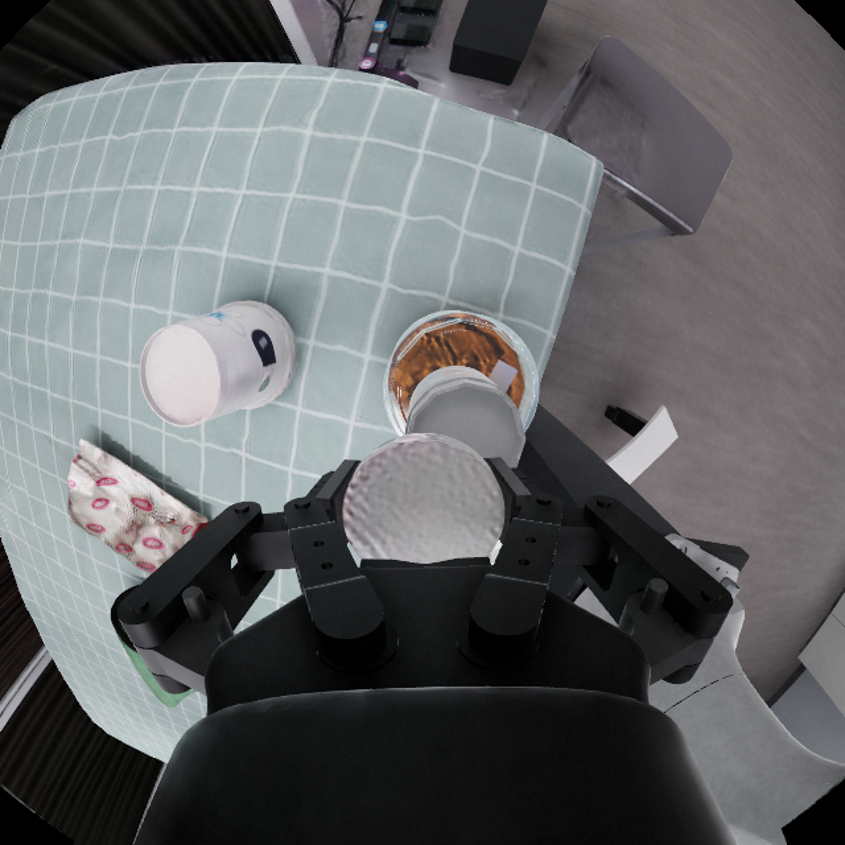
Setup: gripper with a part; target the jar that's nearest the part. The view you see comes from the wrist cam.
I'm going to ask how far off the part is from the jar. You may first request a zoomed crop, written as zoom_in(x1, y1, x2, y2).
zoom_in(200, 320, 580, 700)
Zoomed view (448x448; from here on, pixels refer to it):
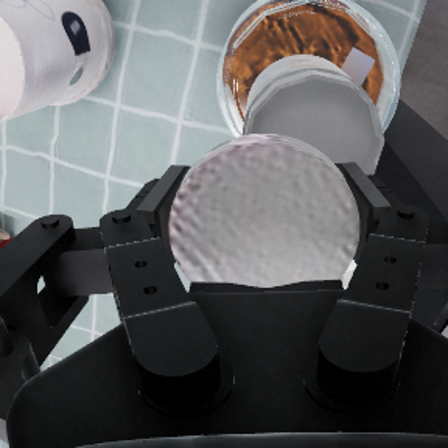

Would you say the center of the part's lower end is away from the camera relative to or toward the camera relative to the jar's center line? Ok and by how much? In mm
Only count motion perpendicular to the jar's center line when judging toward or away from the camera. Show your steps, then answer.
Leading end at (264, 220), jar at (315, 145)
Gap along the axis ≈ 24.2 mm
Pushed straight on, it lands at (262, 185)
Its miss has a component of 30.5 px away from the camera
Scale that way ≈ 2.66 px/mm
Offset = 30.5 / 2.66 = 11.5 mm
Answer: away, 11.5 mm

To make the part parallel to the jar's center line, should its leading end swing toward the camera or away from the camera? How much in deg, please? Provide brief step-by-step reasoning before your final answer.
If it were straight, the part would be seen about 30° from end-on
It's seen about 25° from end-on
Its back end leans 30 - 25 = 5° toward the camera, so its leading end points away from the camera
Answer: toward, 5°
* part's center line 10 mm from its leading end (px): (264, 235)
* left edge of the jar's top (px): (244, 158)
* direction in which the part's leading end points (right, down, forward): [-0.01, -0.22, 0.97]
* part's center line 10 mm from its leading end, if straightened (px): (264, 238)
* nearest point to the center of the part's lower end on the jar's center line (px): (325, 174)
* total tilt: 5°
